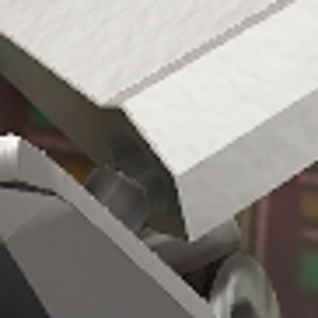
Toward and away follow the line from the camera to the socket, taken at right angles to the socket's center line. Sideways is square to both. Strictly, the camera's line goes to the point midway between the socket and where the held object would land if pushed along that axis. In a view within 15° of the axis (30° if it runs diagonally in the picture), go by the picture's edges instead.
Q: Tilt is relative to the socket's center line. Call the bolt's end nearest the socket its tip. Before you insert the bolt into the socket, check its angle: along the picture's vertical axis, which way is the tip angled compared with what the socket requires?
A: Up

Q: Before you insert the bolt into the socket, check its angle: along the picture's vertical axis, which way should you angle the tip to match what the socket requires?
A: Down

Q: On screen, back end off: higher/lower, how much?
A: Lower, 21°

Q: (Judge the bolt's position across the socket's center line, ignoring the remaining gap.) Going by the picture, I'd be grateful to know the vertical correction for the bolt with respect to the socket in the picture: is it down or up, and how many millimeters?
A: Up, 1 mm

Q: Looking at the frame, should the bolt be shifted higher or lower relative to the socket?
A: Higher
